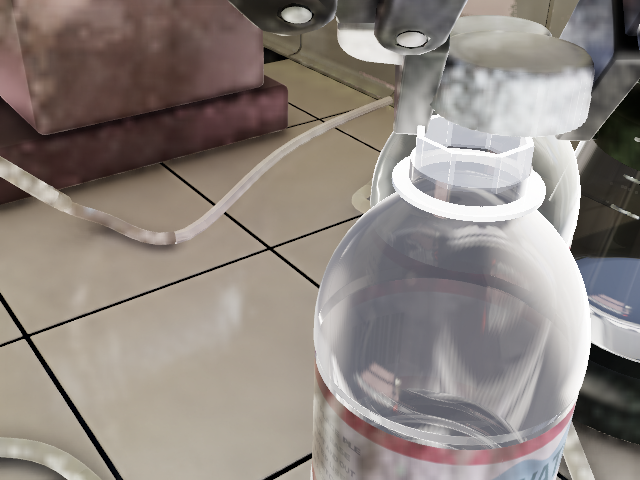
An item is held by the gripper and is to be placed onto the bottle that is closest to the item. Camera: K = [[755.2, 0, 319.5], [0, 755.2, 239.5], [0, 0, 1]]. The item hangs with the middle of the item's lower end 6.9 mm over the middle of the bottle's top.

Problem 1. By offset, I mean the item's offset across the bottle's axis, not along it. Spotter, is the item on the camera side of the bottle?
Yes
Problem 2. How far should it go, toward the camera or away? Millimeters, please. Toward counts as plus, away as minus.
-2.8 mm
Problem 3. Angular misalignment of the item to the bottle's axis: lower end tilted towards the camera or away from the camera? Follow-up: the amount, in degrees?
0 degrees
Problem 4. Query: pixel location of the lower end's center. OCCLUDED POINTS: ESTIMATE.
[506, 107]
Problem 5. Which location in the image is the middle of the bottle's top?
[474, 132]
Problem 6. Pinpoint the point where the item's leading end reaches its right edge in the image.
[586, 116]
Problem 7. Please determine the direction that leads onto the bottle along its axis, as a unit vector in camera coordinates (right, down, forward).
[-0.02, 0.85, 0.52]
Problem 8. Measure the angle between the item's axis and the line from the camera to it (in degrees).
70
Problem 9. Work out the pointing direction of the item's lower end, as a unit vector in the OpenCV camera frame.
[-0.02, 0.86, 0.51]
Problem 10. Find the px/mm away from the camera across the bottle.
1.9
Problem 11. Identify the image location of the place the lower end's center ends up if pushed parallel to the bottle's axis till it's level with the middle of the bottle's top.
[501, 140]
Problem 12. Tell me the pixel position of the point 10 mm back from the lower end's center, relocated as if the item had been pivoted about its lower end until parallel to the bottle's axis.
[514, 57]
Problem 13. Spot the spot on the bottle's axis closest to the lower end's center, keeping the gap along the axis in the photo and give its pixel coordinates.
[478, 99]
